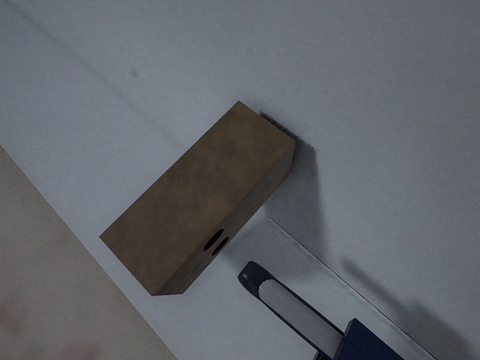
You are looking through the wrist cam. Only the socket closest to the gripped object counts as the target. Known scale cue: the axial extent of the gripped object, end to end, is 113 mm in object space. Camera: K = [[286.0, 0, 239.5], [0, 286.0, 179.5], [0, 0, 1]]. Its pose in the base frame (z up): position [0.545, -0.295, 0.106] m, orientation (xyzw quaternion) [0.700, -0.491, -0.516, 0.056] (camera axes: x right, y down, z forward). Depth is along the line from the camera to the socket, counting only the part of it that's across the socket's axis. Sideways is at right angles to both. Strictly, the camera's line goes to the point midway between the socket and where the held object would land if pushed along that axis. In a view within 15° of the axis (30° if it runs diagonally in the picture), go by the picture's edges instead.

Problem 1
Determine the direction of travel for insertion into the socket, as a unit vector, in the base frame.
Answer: [0.16, 0.99, 0.00]
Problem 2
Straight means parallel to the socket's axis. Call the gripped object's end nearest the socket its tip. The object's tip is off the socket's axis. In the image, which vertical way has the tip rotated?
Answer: Down
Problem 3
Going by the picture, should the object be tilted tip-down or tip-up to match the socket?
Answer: tip-up
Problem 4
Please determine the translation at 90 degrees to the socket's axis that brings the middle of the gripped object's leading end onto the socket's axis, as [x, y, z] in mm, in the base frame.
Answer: [0.4, -0.1, -0.1]
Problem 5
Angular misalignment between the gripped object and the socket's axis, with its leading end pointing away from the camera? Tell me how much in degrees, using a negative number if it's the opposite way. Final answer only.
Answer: -2
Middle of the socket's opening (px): [213, 239]
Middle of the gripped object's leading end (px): [243, 268]
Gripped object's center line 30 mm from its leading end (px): [308, 323]
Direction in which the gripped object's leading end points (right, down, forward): [-0.78, -0.58, 0.25]
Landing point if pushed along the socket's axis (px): [213, 240]
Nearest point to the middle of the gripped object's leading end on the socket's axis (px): [243, 268]
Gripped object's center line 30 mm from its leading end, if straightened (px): [306, 327]
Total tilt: 4°
